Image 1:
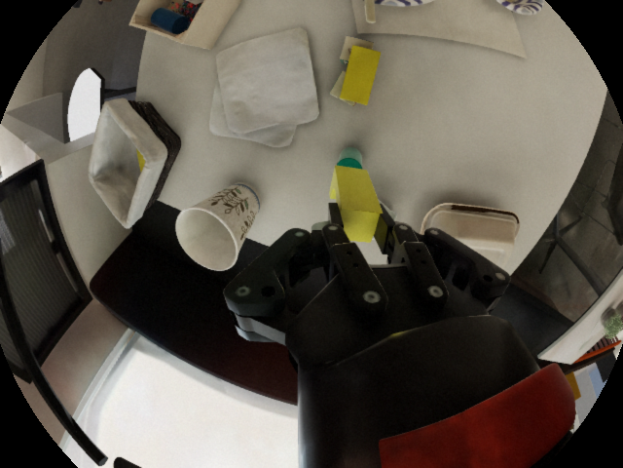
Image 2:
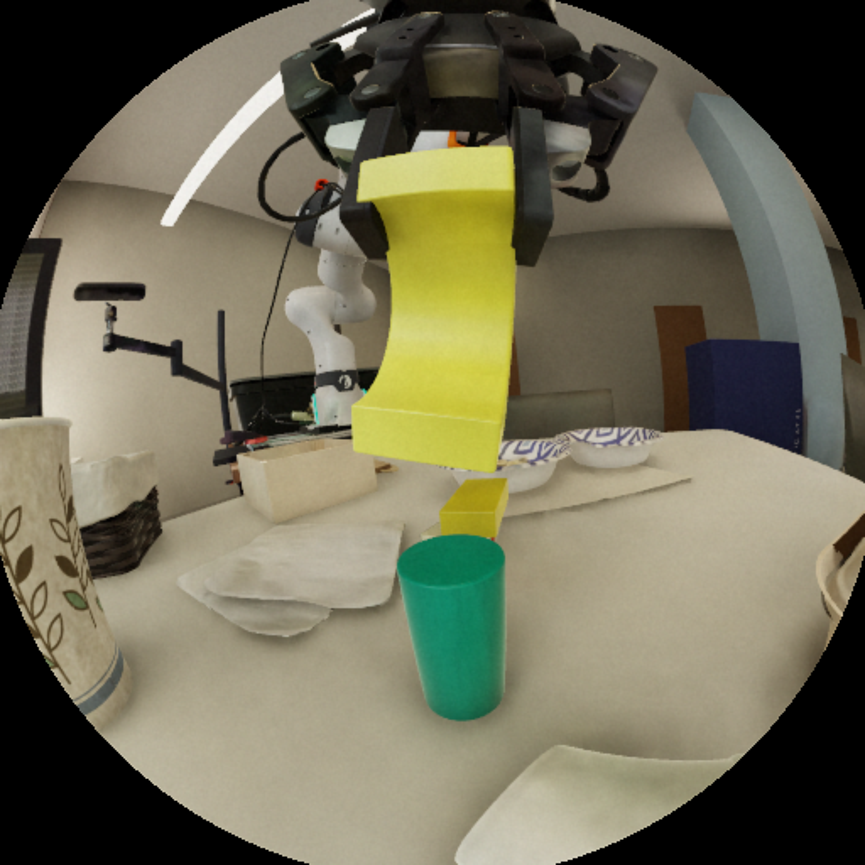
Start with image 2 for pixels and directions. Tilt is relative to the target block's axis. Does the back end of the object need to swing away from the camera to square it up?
Yes

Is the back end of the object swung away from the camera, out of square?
No

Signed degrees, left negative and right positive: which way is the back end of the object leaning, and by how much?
+8°

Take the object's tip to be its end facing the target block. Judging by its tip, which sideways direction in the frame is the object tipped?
Left

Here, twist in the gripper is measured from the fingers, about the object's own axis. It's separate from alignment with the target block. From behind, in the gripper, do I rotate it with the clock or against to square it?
against
